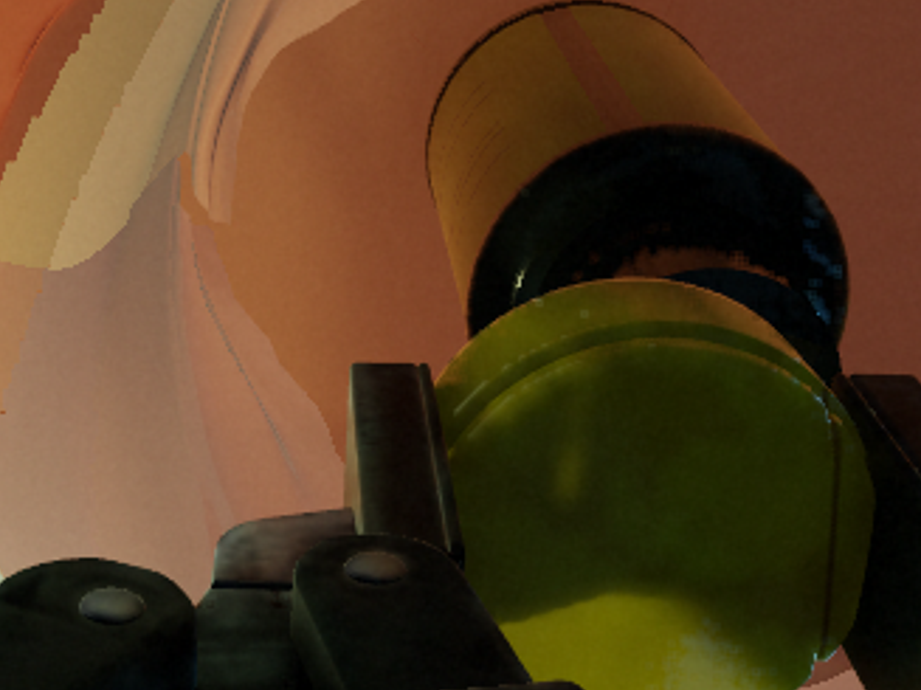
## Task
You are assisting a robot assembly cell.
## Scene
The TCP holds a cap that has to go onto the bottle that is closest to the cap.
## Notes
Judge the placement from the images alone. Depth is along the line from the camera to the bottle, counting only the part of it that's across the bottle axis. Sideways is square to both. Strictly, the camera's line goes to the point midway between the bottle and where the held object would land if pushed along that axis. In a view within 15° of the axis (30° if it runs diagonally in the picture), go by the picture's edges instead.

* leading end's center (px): (614, 476)
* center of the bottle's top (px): (701, 396)
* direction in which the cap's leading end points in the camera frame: [0.03, -0.42, 0.91]
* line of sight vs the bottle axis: 28°
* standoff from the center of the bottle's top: 43.8 mm
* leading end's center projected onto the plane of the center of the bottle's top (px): (551, 304)
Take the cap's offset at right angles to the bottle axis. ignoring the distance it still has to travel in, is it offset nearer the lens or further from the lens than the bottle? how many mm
nearer the lens, 18.7 mm
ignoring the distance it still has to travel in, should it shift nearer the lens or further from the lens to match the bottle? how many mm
further from the lens, 18.7 mm
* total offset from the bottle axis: 21.9 mm
